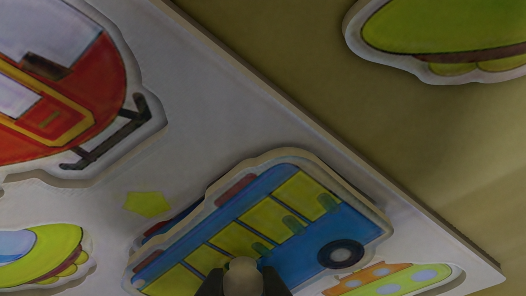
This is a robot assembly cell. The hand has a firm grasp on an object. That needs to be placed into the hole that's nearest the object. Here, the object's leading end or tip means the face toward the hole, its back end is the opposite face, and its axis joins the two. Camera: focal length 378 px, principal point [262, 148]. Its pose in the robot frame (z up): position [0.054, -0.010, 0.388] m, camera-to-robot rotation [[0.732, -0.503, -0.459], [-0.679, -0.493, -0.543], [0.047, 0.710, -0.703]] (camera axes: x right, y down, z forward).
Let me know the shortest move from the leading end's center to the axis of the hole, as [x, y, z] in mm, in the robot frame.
[-1.8, -1.9, 0.0]
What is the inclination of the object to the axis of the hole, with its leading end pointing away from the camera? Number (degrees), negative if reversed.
9
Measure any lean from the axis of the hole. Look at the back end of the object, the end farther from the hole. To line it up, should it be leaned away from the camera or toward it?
Away
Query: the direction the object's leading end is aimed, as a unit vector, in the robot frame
[-0.11, -0.12, -0.99]
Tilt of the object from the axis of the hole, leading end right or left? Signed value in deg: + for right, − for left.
0
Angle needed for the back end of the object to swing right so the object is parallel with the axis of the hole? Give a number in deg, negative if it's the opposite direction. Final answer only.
0
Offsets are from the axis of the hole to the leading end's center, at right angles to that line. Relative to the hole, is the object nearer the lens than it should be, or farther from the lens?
Nearer
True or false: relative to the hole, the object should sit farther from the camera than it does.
True
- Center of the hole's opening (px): [244, 241]
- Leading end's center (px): [244, 258]
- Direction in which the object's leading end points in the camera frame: [-0.05, -0.59, 0.81]
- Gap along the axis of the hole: 7 mm
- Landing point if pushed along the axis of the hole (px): [244, 236]
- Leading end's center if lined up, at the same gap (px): [244, 262]
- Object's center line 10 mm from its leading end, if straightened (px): [245, 290]
